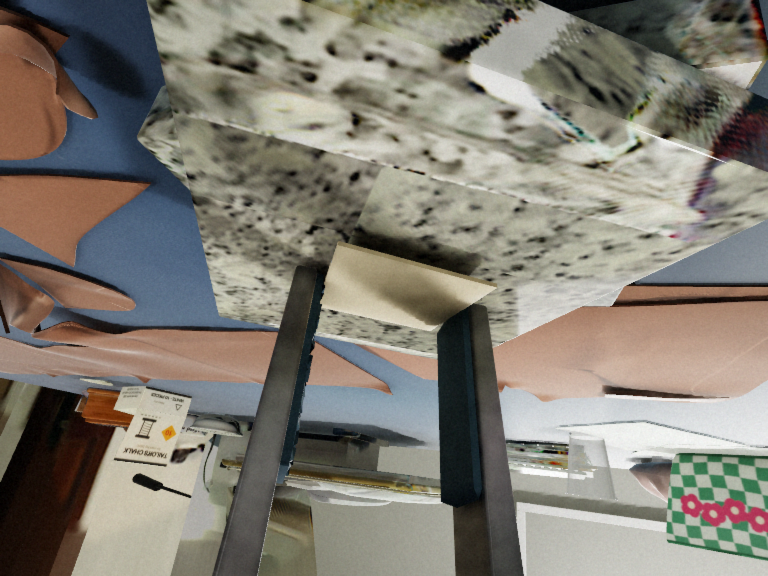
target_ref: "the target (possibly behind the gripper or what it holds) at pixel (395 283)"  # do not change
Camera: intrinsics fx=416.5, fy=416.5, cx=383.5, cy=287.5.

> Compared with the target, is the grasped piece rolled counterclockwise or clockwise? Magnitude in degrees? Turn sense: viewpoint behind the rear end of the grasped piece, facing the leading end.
1.6 degrees counterclockwise
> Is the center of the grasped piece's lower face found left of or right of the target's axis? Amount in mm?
0.0 mm
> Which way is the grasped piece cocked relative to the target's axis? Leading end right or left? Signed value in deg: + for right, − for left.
0.8
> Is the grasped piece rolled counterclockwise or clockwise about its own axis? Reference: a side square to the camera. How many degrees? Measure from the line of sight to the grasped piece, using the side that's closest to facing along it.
13.3 degrees clockwise
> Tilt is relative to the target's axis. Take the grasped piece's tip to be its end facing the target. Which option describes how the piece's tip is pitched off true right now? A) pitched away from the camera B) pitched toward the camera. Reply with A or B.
B
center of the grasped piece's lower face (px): x=395, y=288
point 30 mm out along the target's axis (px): x=384, y=382
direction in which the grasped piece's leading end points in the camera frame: [0.13, -0.93, 0.35]
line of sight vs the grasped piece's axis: 69.3 degrees
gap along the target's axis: 2.3 mm
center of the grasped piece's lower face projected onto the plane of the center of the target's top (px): x=396, y=281
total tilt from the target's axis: 3.3 degrees
